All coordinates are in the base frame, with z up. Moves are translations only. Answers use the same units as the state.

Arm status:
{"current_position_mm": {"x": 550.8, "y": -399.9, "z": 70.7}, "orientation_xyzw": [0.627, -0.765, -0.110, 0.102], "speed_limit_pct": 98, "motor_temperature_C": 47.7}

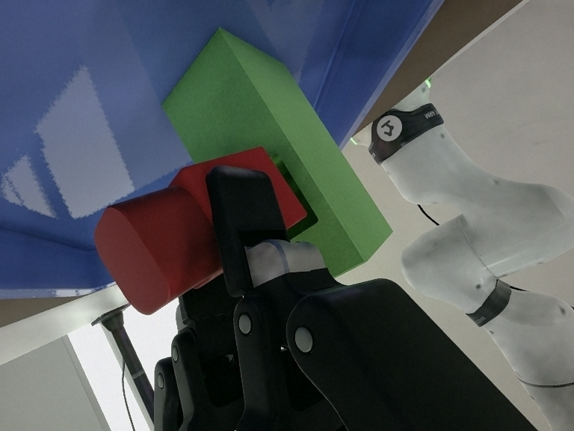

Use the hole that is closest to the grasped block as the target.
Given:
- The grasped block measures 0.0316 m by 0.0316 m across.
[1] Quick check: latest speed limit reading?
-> 98%
